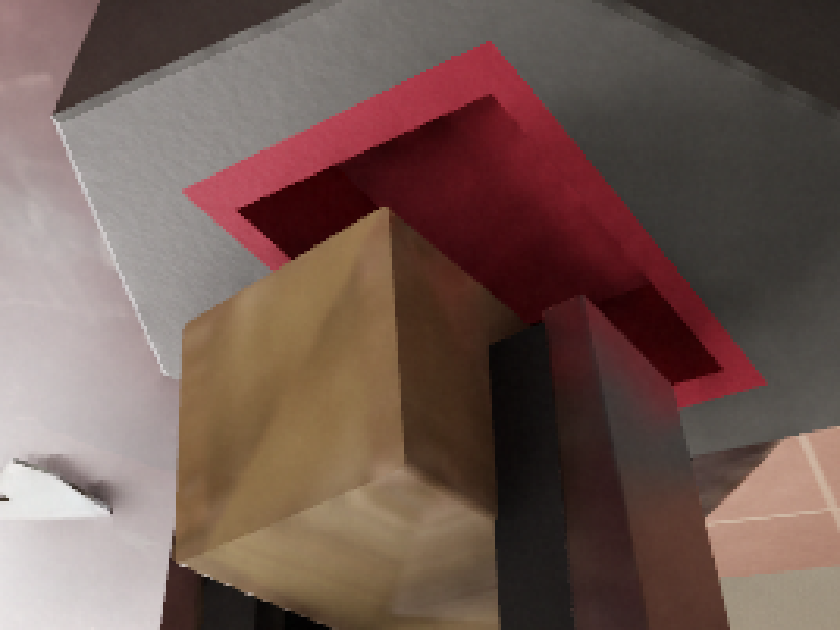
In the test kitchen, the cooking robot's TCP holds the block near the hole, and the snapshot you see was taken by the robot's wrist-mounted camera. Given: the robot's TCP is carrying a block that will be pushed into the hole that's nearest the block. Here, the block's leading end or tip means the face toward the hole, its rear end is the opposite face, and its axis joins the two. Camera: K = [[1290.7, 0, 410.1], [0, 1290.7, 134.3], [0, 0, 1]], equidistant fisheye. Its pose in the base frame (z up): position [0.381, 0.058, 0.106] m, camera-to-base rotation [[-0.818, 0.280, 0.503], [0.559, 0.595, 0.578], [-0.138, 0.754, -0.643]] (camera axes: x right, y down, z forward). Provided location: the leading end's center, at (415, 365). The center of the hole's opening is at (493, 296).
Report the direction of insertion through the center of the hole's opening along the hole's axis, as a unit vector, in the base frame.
[0.00, 0.00, -1.00]
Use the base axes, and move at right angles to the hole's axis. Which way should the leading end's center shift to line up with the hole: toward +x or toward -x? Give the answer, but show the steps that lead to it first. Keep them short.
Move to the right ≈ 7.8 mm, along [-0.80, 0.60, 0.00]
Move further from the camera ≈ -4.9 mm, along [0.60, 0.80, 0.00]
x: 7.8 × -0.8 + -4.9 × 0.6 = -9.2 mm
Final answer: -x
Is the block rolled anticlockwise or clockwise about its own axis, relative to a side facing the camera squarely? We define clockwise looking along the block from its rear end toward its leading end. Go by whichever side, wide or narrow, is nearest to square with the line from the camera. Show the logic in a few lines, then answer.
Across its leading end, its midline runs from (313, 406) to (527, 319)
Square to the camera, that would run from (286, 374) to (544, 354)
So it's rolled about 32° anticlockwise
Final answer: anticlockwise
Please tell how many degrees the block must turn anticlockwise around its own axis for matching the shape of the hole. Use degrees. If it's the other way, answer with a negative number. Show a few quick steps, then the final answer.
Across its leading end, its midline runs from (313, 406) to (527, 319)
Matched to the hole, that would run from (313, 406) to (527, 319)
So it's rolled about 0°
Final answer: 0
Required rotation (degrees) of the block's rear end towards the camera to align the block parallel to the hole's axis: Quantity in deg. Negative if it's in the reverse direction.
-1
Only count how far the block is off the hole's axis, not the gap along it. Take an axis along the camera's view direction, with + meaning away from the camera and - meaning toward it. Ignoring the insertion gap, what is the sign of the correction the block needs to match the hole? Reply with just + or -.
-
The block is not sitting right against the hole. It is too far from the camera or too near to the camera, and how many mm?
Too far from the camera, by 4.9 mm.
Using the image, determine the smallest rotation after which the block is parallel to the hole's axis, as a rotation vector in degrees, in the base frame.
[6, 10, 0]
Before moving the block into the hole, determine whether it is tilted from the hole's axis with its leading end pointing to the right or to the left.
left
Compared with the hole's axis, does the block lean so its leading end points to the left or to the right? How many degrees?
11° left
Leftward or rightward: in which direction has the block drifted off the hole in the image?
Leftward
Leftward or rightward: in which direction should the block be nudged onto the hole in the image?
Rightward
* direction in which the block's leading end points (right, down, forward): [-0.06, -0.75, 0.66]
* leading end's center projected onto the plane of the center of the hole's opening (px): (424, 309)
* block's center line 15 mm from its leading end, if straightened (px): (397, 481)
